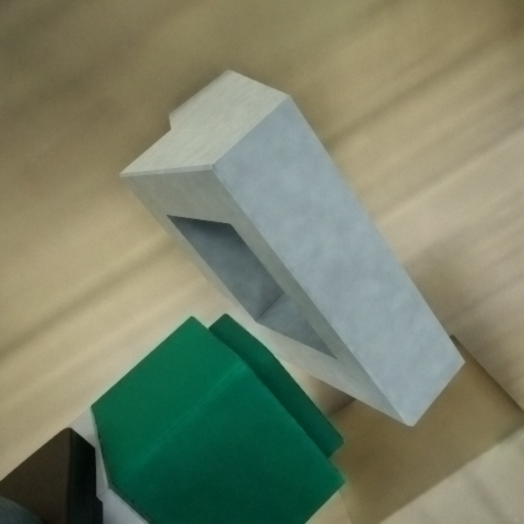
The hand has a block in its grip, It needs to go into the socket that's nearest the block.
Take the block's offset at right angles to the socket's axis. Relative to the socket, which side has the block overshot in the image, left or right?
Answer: Right

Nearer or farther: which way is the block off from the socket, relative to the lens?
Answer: Nearer

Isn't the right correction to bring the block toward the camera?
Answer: No

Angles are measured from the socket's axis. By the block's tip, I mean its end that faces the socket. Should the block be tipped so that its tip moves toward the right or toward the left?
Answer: Its tip should move toward the left.

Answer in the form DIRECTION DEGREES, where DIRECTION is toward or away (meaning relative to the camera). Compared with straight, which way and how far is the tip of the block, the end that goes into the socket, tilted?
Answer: toward 6

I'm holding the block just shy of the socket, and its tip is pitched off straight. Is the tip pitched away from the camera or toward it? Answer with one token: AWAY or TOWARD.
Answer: TOWARD

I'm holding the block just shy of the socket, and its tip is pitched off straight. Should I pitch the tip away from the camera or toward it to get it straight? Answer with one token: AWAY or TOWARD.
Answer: AWAY
